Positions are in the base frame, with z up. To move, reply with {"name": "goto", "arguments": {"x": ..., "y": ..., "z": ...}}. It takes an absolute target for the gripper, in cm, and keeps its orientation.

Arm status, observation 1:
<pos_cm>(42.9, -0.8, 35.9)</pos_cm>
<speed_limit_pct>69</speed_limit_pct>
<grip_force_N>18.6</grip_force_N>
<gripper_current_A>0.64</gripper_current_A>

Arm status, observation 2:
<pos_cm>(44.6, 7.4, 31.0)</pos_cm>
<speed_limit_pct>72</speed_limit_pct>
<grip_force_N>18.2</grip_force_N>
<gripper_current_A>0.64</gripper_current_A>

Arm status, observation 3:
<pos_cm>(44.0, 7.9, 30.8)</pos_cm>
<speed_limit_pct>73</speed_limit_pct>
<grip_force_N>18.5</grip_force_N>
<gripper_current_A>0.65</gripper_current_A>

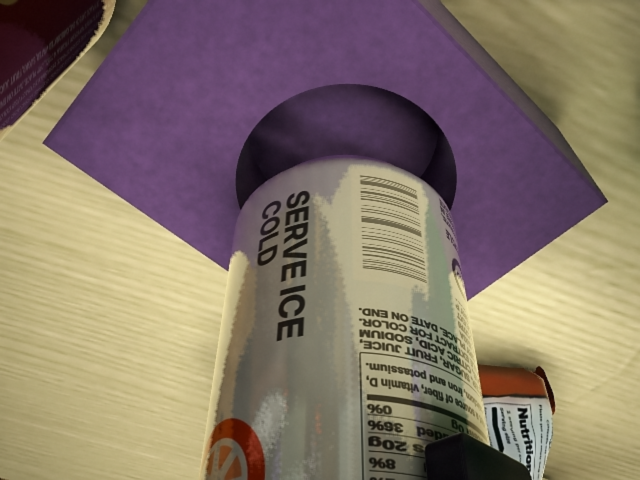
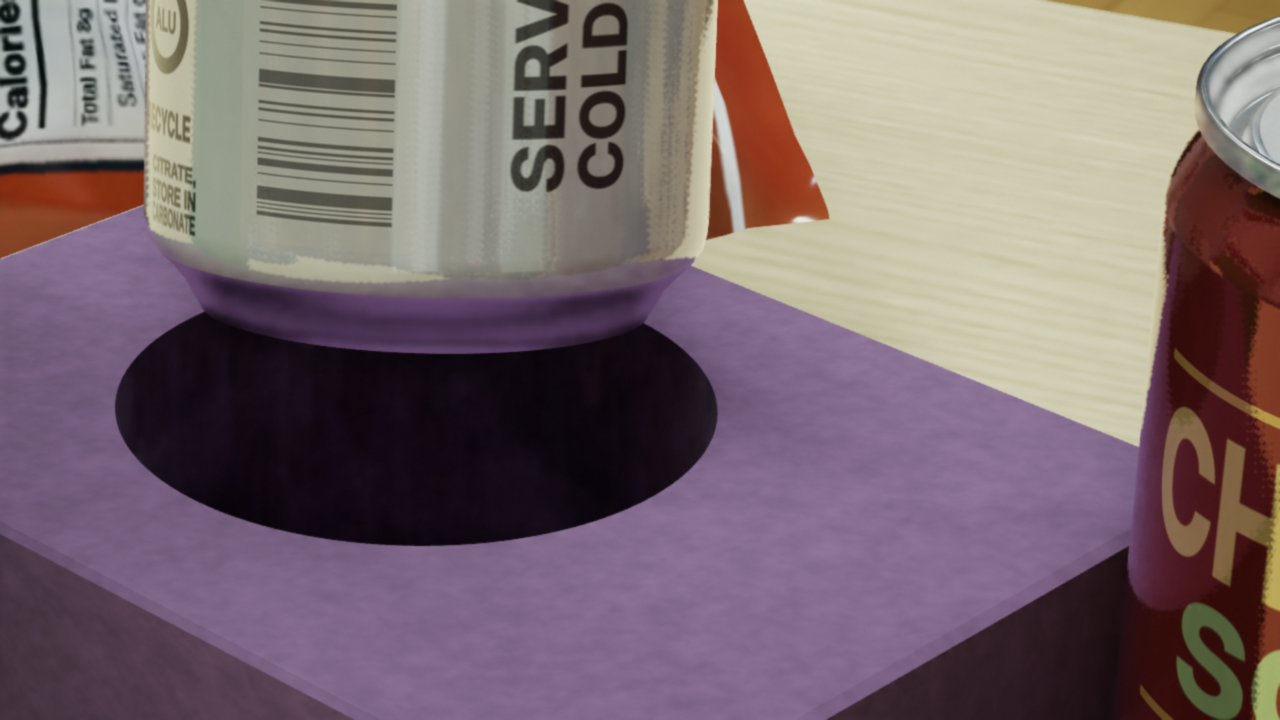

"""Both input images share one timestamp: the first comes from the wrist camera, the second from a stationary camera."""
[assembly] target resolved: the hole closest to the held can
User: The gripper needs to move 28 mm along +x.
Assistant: {"name": "goto", "arguments": {"x": 46.8, "y": 7.9, "z": 30.8}}
